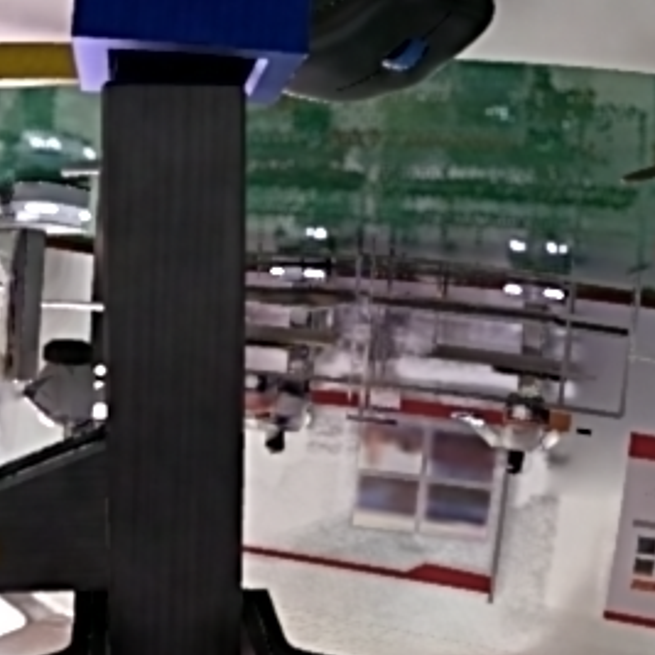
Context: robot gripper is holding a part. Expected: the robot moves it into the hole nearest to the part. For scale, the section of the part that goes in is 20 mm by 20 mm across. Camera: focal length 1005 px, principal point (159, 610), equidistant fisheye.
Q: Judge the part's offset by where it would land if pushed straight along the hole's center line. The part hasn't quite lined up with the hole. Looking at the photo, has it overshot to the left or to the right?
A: It has overshot to the left.
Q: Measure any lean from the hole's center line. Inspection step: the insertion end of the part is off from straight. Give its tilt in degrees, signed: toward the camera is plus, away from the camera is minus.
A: 3.4°
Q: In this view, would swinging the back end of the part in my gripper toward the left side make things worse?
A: No
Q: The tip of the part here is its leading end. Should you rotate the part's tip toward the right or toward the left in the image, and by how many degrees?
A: Toward the right, 3.9°
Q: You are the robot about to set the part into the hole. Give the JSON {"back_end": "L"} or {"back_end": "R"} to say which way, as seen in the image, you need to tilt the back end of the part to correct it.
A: {"back_end": "L"}
